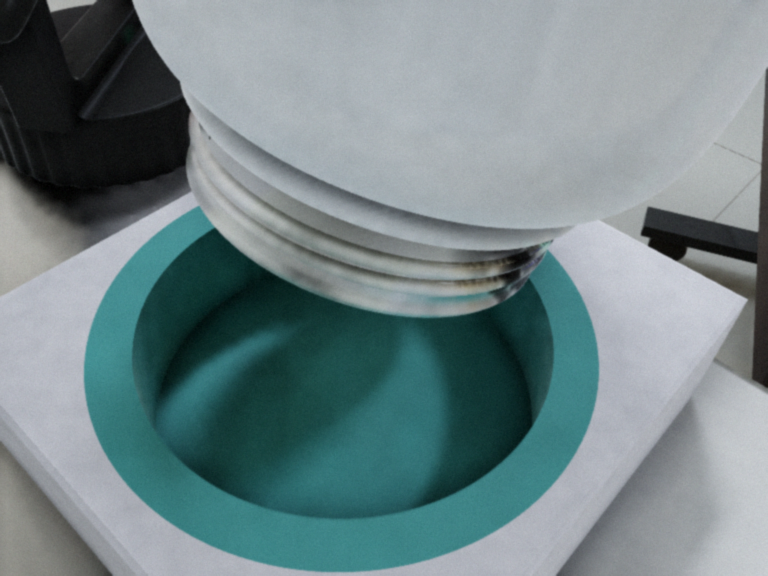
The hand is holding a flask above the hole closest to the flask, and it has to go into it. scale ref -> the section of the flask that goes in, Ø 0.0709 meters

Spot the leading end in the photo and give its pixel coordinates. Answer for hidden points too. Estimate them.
(366, 199)

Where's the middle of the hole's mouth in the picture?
(345, 324)

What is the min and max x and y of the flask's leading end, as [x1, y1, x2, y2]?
[184, 110, 530, 321]

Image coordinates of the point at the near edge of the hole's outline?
(341, 518)

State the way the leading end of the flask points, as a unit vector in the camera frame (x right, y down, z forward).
[-0.30, 0.75, 0.59]

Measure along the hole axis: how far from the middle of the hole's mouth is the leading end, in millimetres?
14 mm

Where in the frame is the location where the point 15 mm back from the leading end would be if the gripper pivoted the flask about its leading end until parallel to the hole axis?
(368, 128)

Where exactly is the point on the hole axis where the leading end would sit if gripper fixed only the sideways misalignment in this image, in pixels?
(345, 269)

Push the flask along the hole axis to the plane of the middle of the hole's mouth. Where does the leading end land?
(365, 254)

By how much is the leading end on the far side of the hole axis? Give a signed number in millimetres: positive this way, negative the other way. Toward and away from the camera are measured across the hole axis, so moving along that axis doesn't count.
18

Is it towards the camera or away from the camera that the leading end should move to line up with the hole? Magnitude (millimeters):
18 mm towards

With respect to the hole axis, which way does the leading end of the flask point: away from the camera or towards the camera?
towards

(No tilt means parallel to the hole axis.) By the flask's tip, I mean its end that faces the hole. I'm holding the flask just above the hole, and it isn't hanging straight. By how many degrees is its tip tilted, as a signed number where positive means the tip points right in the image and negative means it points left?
-15.7°

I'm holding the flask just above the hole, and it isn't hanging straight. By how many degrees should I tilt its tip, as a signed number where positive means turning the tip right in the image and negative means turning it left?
15.7°

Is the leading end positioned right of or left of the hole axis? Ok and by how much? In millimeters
3 mm right
